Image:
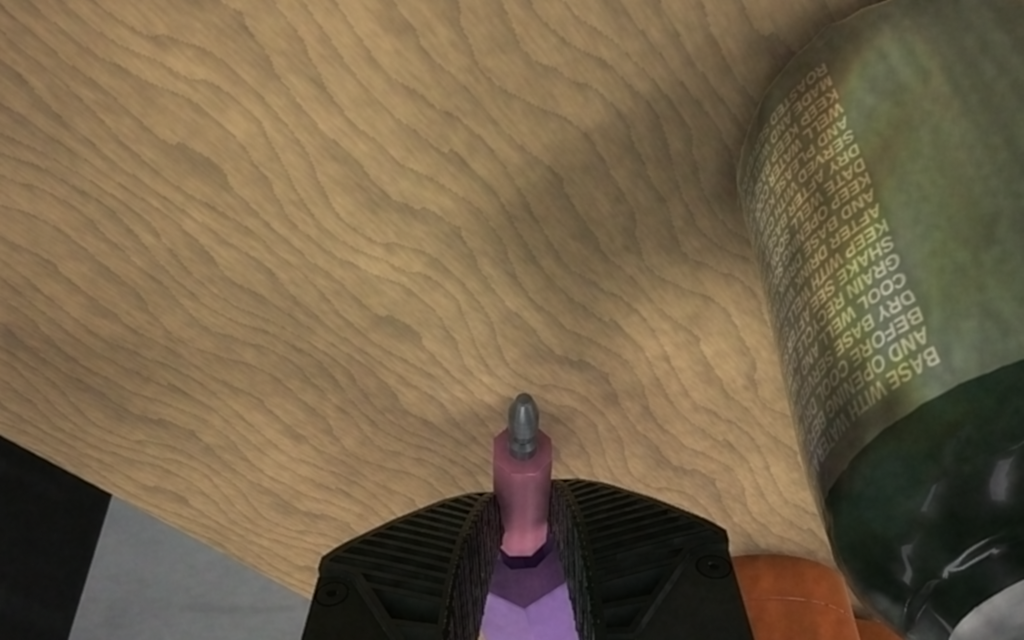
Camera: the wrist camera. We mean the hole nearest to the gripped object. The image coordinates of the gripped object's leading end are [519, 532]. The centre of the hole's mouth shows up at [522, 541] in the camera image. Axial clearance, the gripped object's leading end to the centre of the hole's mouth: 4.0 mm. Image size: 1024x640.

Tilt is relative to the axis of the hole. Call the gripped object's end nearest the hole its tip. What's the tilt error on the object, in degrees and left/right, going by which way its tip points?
7.9° left
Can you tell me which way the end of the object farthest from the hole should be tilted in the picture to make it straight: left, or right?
Left
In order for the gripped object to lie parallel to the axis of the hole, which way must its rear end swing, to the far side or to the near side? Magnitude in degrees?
far side, 5.1°
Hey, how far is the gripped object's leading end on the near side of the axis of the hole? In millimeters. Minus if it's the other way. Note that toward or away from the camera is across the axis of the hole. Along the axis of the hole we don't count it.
-0.3
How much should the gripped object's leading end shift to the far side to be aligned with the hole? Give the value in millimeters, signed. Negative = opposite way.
-0.3
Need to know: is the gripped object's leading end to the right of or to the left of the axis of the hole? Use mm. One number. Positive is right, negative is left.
-0.1
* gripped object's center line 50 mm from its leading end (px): [523, 416]
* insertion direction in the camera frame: [0.15, 0.65, 0.74]
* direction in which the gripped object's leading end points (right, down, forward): [-0.01, 0.62, 0.78]
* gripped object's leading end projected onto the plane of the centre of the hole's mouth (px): [522, 540]
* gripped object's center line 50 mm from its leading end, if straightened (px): [483, 407]
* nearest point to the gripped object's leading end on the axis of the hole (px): [520, 533]
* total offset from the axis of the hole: 0.4 mm
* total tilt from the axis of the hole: 9.4°
